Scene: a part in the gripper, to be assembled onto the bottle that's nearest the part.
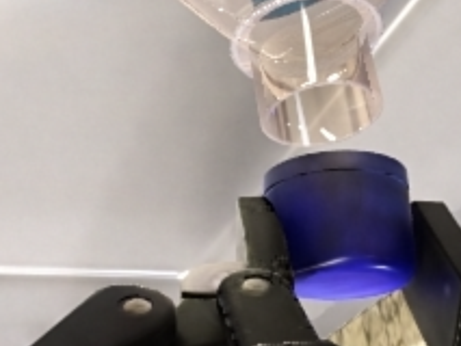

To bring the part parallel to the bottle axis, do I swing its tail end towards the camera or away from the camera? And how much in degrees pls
5.1° towards
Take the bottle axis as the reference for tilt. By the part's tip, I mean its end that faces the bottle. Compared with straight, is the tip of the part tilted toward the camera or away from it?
The tip is tilted 5.1° toward the camera.
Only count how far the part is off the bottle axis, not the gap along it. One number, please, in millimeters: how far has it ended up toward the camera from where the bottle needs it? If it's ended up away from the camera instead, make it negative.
-13 mm
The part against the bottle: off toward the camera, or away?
away
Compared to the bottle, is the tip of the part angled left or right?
Right.
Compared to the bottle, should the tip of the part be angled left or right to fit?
Left.
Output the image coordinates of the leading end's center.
(333, 178)
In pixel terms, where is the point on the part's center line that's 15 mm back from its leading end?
(338, 246)
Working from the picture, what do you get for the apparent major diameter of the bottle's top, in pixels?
124
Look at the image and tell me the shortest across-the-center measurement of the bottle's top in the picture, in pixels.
64
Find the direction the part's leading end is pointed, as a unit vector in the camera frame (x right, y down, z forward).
[-0.01, -0.92, 0.40]
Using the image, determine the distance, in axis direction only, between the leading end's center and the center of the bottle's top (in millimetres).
8
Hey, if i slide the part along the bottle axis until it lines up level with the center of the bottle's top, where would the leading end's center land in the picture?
(326, 145)
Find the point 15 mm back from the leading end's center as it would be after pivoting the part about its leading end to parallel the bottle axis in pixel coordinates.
(346, 242)
